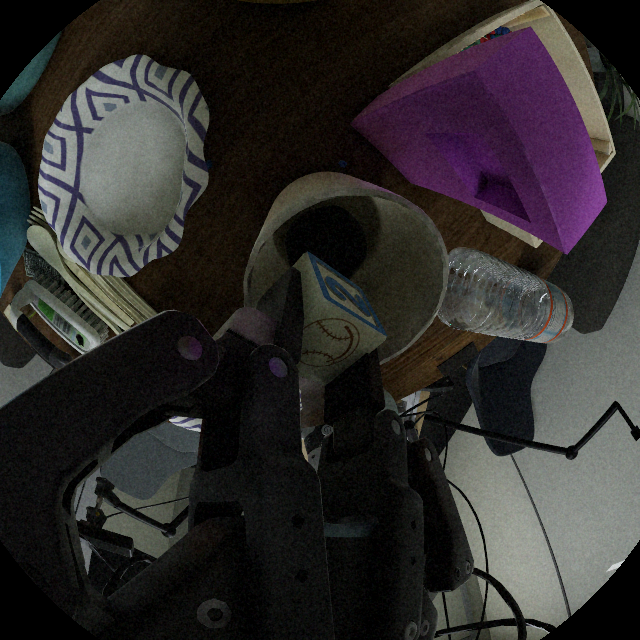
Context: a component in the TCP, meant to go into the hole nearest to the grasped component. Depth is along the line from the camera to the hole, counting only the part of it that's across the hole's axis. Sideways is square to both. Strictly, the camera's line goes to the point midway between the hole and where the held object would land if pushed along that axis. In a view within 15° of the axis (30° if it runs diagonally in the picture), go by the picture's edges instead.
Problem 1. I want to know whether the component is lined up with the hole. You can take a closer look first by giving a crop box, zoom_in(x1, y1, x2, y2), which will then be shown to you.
zoom_in(290, 0, 640, 350)
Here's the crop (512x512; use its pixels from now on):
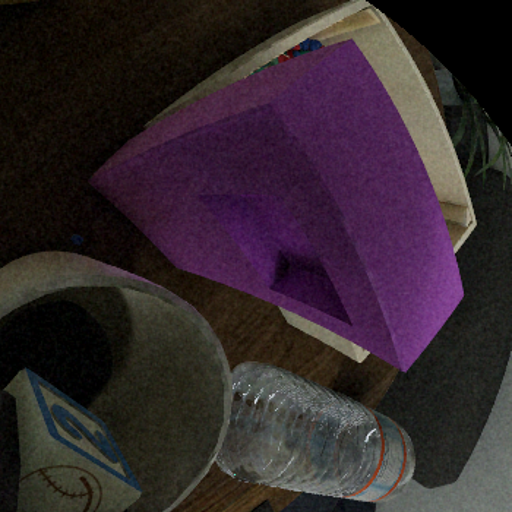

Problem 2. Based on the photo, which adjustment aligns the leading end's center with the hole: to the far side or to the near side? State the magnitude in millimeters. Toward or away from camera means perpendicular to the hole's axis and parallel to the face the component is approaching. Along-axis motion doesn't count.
Far side, 7 mm

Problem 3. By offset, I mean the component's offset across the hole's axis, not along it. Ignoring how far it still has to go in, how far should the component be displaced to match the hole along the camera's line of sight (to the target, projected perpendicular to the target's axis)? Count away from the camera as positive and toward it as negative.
+7 mm

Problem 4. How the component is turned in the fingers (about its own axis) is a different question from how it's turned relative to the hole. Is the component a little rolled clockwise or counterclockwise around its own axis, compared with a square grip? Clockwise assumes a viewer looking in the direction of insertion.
Clockwise

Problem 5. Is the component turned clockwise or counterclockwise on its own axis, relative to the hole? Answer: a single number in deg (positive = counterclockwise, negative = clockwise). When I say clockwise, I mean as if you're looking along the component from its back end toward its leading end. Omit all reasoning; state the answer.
-8

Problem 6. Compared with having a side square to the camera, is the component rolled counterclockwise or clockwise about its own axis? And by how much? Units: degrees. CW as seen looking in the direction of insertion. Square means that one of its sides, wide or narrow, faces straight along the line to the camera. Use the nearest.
Clockwise, 36°

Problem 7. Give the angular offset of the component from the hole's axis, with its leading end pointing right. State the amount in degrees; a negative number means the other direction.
0

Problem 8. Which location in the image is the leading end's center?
[82, 427]

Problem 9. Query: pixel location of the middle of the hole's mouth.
[274, 252]

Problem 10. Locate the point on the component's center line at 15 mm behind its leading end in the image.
[41, 469]

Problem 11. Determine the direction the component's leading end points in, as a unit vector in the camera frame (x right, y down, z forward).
[0.64, -0.65, -0.40]

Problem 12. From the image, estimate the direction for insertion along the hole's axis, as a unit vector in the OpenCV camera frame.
[0.65, -0.65, -0.39]

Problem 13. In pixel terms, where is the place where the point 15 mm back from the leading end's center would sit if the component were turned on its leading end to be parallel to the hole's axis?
[40, 469]

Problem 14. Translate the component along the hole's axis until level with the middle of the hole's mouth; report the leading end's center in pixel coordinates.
[272, 235]

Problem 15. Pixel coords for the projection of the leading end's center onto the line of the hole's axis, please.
[97, 431]
